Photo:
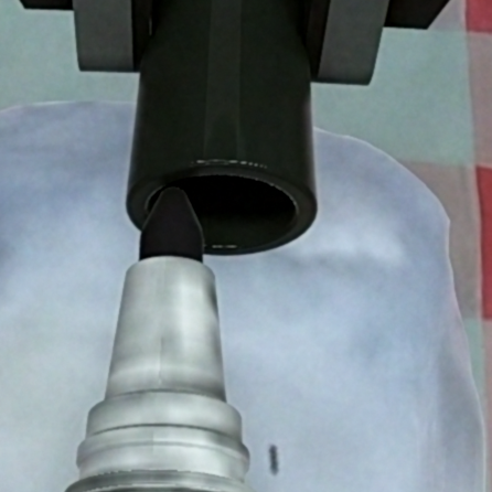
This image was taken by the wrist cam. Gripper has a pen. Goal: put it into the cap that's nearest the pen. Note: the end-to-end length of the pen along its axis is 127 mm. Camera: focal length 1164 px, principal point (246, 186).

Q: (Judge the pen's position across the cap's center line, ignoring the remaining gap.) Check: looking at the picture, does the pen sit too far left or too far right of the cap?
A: Too far left
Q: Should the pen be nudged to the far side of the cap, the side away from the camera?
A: Yes
